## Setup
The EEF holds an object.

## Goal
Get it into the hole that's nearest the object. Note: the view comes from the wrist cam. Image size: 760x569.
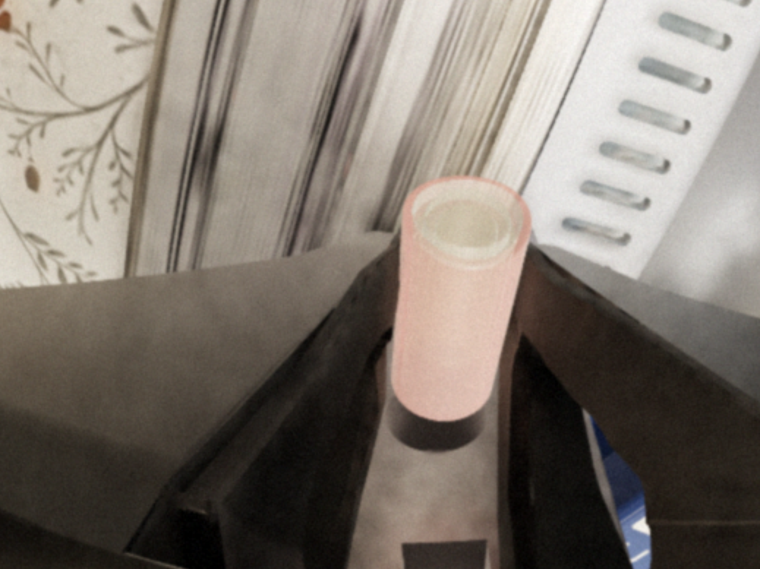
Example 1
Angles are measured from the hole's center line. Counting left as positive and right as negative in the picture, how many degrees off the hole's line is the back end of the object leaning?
-5°

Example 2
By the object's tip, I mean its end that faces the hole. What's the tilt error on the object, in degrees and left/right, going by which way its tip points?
5° left

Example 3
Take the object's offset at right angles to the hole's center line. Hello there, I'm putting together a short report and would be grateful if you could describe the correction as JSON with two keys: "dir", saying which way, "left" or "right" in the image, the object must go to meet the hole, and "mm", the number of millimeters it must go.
{"dir": "left", "mm": 1.0}

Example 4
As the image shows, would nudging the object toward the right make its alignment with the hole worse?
Yes

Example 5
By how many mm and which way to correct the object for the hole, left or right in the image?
1.0 mm left

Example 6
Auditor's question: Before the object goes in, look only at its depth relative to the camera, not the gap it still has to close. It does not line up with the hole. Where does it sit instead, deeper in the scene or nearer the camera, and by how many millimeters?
Nearer the camera, 6.5 mm

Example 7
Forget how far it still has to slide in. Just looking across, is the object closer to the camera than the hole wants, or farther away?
closer

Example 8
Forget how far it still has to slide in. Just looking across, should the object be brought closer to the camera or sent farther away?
farther away

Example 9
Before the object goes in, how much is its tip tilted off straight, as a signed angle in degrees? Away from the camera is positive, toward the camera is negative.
+13°

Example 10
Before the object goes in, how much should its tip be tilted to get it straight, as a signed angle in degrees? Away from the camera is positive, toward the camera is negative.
-13°
